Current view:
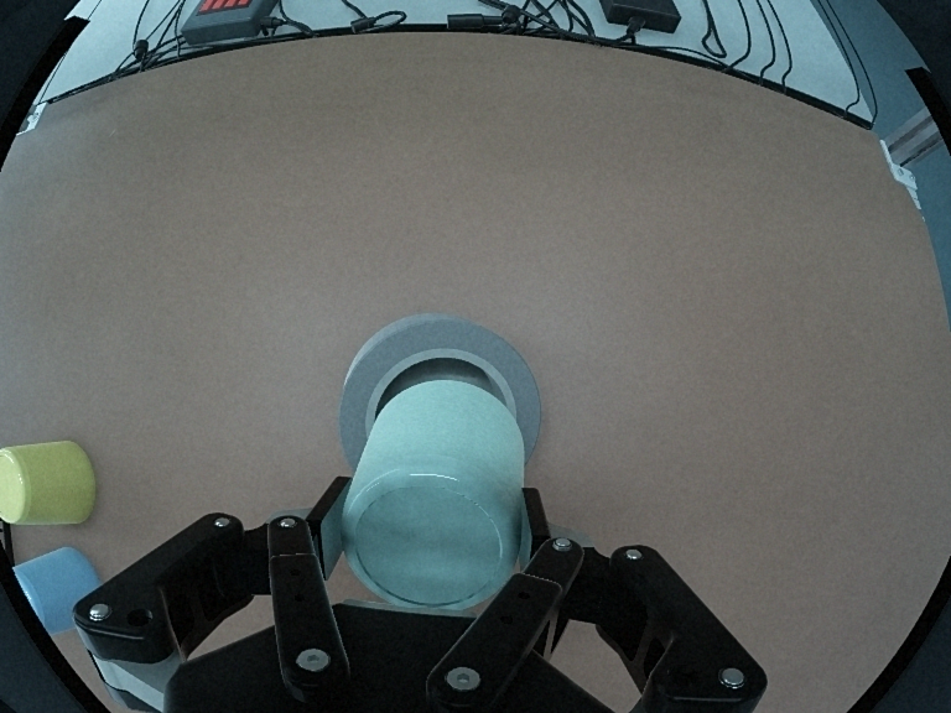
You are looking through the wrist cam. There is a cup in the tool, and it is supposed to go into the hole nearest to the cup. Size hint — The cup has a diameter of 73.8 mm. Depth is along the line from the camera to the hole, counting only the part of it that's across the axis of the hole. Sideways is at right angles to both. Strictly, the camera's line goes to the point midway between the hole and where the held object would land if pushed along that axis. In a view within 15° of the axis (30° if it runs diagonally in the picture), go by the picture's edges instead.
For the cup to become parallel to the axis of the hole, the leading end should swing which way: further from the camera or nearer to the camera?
Nearer
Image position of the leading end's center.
x=445, y=455
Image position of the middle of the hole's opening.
x=442, y=424
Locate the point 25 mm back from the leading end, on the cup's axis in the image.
x=441, y=477
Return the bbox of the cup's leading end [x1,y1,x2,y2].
[369, 380, 523, 522]
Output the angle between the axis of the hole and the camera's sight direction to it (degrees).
20
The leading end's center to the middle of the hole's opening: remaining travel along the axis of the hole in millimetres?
37 mm
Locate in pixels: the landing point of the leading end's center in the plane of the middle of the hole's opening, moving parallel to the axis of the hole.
x=435, y=430
